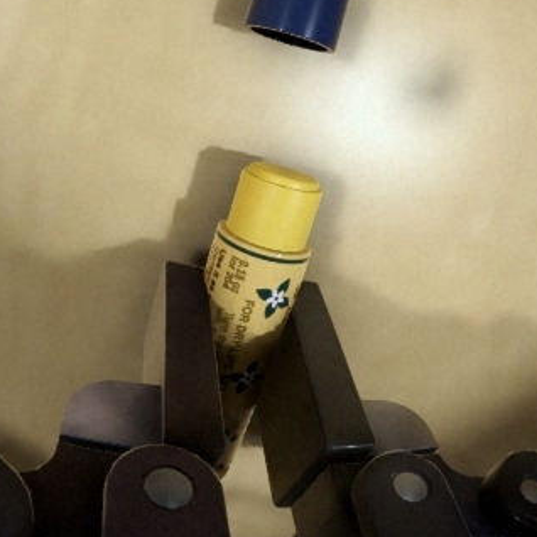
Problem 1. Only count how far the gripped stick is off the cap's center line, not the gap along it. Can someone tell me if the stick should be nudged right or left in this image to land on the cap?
It should be nudged left.
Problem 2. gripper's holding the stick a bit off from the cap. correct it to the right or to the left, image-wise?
to the left
